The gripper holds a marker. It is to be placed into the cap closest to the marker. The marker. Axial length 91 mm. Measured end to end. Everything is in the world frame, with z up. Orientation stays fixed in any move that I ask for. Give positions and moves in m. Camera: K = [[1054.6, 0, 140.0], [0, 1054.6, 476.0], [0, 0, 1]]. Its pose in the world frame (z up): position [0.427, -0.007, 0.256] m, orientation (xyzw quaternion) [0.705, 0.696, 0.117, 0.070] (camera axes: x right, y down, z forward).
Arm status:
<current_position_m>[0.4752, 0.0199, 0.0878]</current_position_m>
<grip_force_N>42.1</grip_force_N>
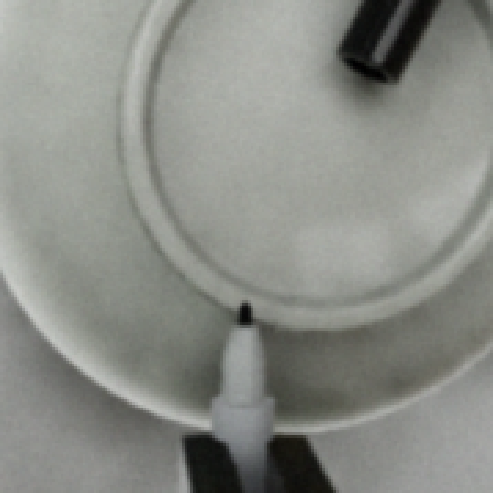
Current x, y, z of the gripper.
[0.4752, 0.0199, 0.0878]
